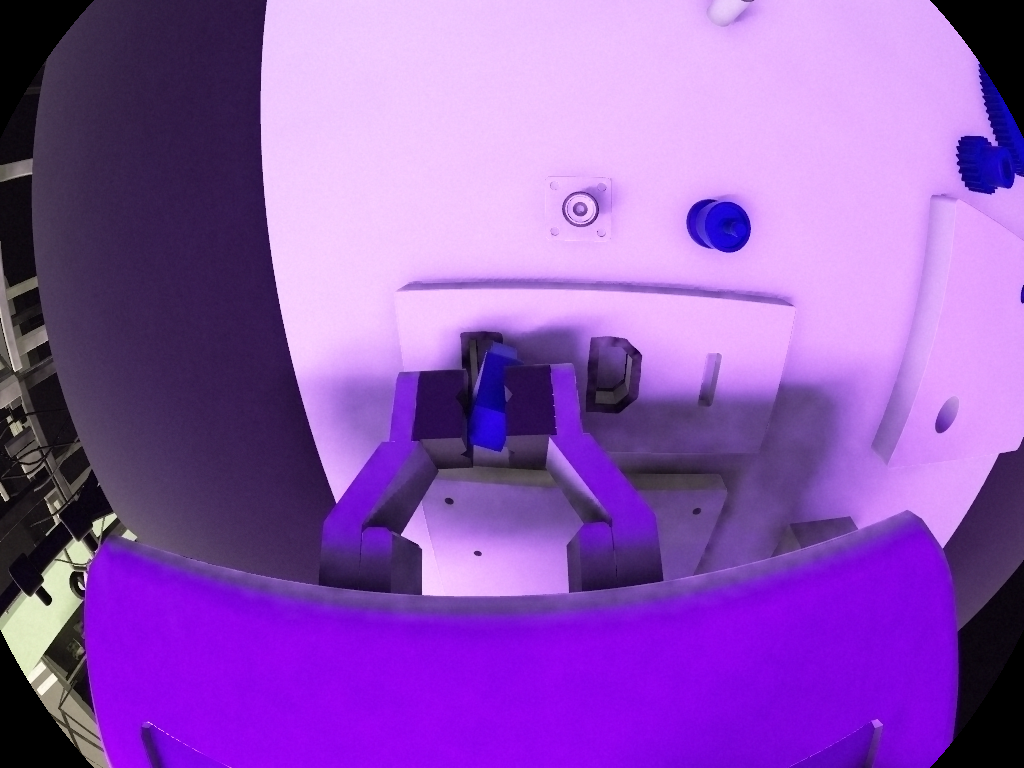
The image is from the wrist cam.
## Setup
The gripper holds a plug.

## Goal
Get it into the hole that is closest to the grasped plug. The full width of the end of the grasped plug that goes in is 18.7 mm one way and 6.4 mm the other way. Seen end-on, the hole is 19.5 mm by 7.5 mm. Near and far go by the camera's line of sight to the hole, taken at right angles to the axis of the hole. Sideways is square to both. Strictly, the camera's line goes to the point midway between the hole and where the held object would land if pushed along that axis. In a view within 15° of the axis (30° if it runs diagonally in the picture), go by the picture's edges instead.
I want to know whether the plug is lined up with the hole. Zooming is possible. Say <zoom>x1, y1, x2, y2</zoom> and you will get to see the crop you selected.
<zoom>370, 300, 550, 480</zoom>
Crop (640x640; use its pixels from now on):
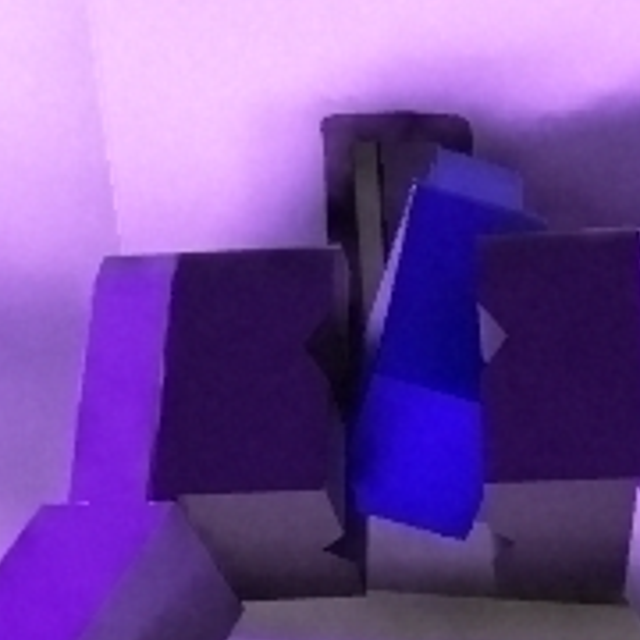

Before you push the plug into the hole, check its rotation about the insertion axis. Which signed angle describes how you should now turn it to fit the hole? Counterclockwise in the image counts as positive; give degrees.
+20.1°

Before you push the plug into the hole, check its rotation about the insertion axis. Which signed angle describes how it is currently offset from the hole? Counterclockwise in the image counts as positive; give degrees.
-20.1°

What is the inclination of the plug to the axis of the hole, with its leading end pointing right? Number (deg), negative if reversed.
-6.9

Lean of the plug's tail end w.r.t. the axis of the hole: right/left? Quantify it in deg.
right, 6.9°

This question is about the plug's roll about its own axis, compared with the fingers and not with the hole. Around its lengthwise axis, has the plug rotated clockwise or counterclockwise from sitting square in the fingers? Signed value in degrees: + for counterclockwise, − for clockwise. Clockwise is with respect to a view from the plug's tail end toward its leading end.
-21.4

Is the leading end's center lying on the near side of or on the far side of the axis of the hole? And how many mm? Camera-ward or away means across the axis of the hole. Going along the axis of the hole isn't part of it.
near side, 2.6 mm

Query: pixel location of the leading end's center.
(441, 266)

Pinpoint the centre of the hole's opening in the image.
(402, 255)

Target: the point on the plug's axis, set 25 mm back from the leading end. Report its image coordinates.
(423, 443)

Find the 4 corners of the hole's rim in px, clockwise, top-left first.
(348, 139), (442, 141), (453, 363), (365, 359)

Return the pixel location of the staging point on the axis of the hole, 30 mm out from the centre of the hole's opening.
(307, 455)

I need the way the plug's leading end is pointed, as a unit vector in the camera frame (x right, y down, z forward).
[0.00, -0.45, 0.89]

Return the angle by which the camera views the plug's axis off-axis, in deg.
25.7°

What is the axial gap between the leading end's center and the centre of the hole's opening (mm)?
4.2 mm

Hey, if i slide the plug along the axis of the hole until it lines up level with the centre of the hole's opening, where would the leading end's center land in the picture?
(450, 244)

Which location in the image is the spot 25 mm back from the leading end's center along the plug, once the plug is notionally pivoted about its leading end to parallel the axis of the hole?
(371, 438)
